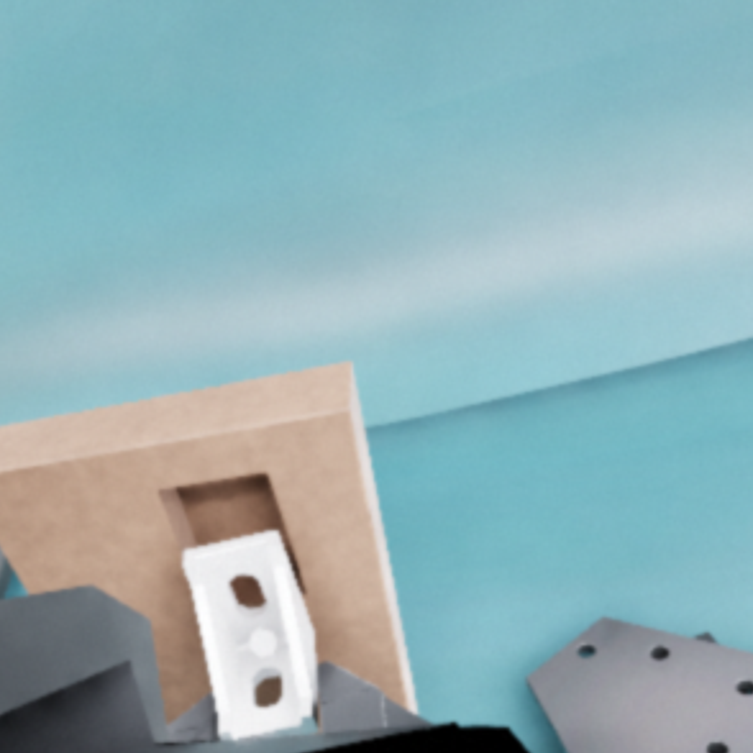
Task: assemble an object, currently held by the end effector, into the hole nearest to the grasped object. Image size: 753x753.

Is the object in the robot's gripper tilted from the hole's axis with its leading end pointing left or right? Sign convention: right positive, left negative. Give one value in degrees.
-5

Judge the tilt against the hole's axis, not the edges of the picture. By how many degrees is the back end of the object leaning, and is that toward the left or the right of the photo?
5°, toward the right.

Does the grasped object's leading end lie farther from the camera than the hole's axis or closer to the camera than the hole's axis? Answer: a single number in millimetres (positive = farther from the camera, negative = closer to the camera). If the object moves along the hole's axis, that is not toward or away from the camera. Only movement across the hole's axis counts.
6.3

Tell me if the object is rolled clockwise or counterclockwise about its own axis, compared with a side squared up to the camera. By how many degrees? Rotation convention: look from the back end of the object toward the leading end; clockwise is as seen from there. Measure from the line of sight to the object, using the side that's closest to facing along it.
Counterclockwise, 17 degrees

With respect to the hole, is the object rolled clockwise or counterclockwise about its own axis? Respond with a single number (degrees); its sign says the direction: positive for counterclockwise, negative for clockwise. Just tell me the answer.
2

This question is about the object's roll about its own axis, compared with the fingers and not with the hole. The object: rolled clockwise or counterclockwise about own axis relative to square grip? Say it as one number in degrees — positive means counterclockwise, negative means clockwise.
-2

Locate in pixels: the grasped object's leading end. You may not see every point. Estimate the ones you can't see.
(250, 594)

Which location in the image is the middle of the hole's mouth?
(234, 545)

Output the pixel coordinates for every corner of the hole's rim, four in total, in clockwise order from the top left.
(154, 490), (270, 471), (306, 594), (203, 608)

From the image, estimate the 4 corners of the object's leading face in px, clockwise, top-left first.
(180, 551), (280, 527), (314, 633), (225, 652)

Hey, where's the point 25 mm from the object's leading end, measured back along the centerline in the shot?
(250, 682)

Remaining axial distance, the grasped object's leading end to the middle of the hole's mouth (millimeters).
6.6 mm

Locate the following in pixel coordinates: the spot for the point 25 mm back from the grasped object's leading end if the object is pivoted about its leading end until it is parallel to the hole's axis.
(238, 687)
